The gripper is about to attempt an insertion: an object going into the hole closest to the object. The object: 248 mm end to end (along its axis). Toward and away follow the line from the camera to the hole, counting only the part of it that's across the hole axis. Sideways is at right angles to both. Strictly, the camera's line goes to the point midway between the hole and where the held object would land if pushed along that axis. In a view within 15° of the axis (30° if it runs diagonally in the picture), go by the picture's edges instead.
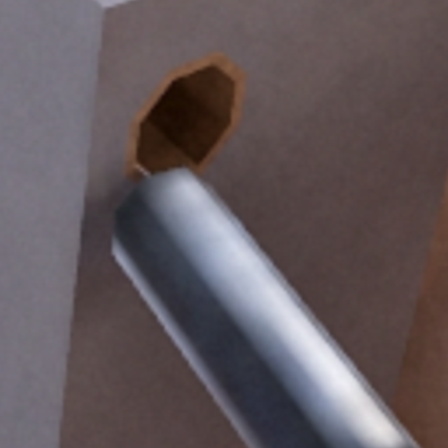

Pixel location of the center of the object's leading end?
(158, 215)
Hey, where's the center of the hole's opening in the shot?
(186, 124)
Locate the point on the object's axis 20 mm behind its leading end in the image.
(295, 398)
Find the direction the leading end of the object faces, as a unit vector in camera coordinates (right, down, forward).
[-0.34, -0.44, 0.83]
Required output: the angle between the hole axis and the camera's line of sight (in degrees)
54°
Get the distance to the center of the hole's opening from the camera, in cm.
12.6 cm
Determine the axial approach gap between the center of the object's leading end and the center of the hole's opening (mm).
1.5 mm
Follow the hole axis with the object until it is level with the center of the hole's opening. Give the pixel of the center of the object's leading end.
(145, 203)
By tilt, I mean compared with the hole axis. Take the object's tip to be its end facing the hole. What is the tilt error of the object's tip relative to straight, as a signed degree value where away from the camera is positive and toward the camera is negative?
+14°
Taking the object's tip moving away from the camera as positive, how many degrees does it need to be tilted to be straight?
-14°
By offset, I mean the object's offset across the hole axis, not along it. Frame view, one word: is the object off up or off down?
down
